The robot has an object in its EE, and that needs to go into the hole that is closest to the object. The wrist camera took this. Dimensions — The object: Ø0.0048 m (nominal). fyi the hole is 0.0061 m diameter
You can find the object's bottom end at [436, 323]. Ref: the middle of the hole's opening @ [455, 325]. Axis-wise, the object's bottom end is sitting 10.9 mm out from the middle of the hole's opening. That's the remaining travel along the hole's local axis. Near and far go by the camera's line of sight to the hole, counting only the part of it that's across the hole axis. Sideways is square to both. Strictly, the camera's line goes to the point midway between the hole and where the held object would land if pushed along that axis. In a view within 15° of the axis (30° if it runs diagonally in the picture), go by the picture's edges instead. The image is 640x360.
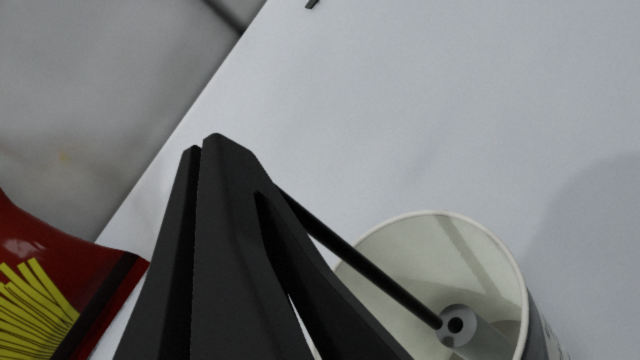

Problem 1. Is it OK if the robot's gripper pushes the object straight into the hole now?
No. Swing the object's tail end 3° away from the camera, pivoting on its leading end. Shift the object 0.3 cm up in the image. Then push it straight in.
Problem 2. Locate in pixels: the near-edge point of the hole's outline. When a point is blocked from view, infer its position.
[461, 329]
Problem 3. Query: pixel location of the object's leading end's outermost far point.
[431, 319]
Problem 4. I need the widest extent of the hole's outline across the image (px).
17 px
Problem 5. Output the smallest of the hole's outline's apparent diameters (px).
15 px
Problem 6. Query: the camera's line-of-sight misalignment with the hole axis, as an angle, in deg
31°
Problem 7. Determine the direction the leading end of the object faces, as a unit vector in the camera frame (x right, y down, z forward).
[0.53, 0.48, 0.70]
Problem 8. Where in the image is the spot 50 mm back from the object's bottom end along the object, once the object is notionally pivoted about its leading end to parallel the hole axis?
[360, 269]
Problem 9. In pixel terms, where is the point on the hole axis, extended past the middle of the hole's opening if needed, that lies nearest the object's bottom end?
[441, 315]
